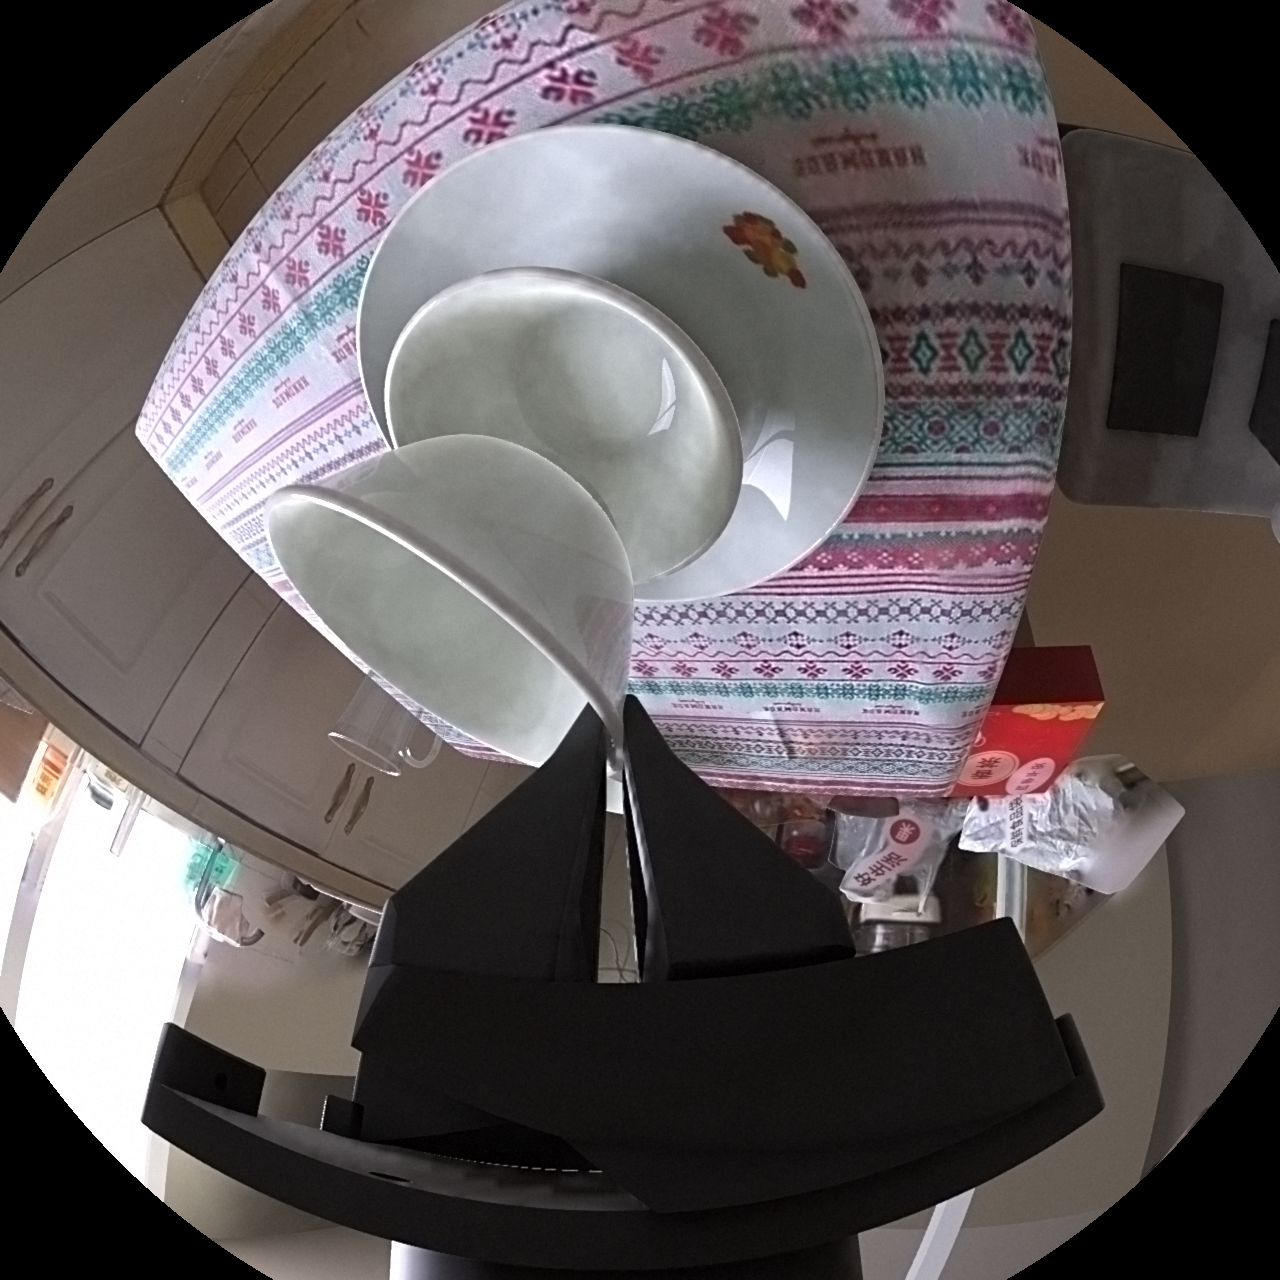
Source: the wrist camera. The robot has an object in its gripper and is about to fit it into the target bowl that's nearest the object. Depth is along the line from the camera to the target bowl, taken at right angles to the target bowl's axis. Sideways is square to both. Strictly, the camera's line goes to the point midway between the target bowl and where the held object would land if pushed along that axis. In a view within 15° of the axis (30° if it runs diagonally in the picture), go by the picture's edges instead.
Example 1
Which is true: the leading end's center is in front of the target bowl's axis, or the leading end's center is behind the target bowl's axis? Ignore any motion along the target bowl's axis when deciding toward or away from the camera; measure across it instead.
Behind

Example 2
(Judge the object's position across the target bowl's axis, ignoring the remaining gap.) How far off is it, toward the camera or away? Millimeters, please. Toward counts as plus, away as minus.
-14.6 mm

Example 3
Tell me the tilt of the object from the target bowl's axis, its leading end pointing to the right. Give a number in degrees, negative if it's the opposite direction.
+7

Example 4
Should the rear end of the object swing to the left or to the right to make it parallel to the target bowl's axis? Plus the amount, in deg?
7° right

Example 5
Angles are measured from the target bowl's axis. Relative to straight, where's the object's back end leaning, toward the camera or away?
It's leaning away from the camera.

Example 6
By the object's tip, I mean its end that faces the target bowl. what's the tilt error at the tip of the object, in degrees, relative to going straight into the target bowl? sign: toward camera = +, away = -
+7°
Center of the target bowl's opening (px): (543, 457)
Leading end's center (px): (535, 515)
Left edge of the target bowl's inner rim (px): (393, 370)
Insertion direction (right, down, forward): [0.25, -0.80, 0.55]
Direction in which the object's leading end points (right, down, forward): [0.41, -0.77, 0.49]
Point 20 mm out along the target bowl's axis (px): (513, 502)
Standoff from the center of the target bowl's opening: 7.1 mm
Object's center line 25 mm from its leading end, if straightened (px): (500, 578)
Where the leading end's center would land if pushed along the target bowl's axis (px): (544, 500)
